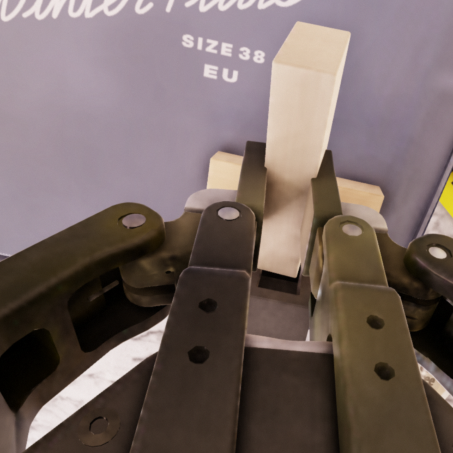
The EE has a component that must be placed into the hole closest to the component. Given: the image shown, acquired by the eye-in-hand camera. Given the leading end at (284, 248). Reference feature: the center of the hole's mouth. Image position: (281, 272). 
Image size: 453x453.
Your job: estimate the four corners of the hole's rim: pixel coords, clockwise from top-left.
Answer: (265, 253), (302, 261), (299, 295), (255, 286)
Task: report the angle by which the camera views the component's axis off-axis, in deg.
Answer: 41
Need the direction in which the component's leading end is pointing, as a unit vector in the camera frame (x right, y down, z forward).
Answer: [-0.10, 0.66, 0.75]
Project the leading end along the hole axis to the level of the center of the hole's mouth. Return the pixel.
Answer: (281, 264)
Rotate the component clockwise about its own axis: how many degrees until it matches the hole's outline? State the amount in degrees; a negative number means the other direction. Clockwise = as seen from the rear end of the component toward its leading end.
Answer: -6
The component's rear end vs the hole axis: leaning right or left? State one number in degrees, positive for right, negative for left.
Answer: -2
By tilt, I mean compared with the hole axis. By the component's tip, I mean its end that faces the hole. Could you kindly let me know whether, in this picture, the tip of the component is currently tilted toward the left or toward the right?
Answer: The tip is tilted toward the right.
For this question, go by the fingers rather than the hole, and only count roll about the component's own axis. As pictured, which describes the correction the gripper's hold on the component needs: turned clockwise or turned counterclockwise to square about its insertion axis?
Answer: It needs to be turned counterclockwise.
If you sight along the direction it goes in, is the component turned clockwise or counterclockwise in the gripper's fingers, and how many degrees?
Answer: Clockwise, 12 degrees
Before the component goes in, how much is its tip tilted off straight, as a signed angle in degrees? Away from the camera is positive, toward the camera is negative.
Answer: +23°
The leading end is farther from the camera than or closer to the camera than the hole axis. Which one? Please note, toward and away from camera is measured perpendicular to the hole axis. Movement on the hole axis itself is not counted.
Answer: Farther
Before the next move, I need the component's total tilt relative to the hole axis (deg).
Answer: 23
